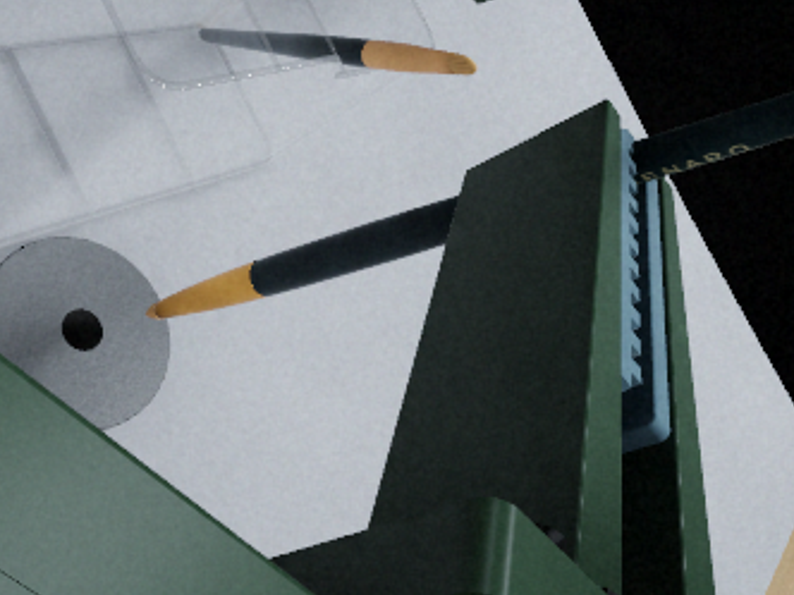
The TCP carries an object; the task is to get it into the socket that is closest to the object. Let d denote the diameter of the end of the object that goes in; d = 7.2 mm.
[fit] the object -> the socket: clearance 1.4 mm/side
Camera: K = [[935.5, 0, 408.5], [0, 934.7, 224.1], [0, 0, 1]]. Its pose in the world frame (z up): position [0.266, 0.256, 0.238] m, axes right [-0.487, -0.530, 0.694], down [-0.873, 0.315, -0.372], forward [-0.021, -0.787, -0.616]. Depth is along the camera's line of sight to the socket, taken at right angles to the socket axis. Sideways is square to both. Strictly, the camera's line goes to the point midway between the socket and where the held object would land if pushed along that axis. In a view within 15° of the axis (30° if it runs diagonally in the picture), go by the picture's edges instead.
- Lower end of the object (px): (145,314)
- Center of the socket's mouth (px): (82,329)
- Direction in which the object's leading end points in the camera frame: [-0.73, 0.23, 0.64]
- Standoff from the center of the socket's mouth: 17.6 mm
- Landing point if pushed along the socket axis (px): (106,338)

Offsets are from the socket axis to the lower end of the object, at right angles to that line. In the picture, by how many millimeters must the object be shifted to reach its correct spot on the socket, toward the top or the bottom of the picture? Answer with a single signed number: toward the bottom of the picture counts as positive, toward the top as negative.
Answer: -4.5 mm

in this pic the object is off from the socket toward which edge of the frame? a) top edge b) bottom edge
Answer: b

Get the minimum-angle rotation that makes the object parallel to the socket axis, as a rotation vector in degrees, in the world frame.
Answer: [3, 8, 0]

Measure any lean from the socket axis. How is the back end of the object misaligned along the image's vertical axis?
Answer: Tilted down

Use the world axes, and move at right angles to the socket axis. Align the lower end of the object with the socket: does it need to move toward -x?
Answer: No

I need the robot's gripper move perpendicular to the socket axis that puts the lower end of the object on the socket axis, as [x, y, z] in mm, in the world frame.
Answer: [4.2, 4.2, 0.0]

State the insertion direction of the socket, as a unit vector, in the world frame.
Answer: [0.00, 0.00, -1.00]

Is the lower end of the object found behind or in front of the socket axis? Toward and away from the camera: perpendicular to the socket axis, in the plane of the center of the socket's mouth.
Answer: Behind

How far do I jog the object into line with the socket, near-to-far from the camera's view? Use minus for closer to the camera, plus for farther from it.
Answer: -3.9 mm
